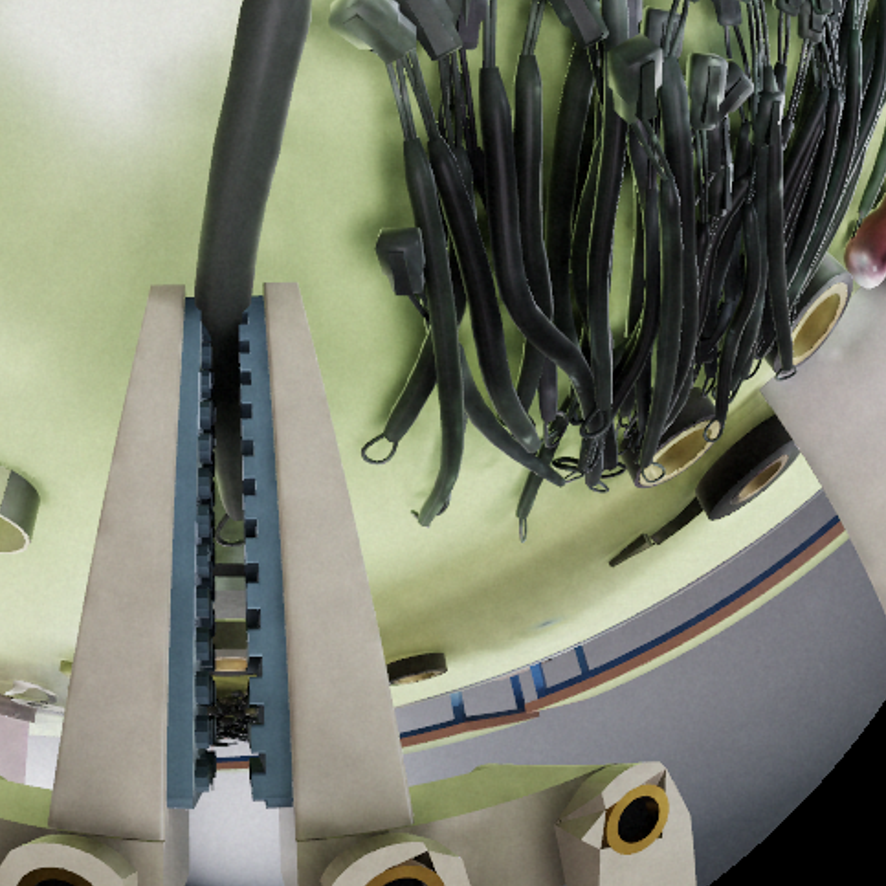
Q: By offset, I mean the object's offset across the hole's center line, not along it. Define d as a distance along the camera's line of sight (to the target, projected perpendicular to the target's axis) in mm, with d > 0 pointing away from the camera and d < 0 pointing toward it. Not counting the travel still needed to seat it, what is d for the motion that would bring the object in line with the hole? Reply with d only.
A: -6.1
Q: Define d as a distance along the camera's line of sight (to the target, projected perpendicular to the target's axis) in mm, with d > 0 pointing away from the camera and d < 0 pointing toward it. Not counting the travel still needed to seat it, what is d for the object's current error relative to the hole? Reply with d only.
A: 6.1
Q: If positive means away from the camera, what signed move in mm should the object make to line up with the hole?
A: -6.1 mm
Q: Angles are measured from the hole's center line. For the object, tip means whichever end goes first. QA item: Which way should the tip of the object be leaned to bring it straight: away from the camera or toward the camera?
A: The tip should be leaned 6° toward the camera.
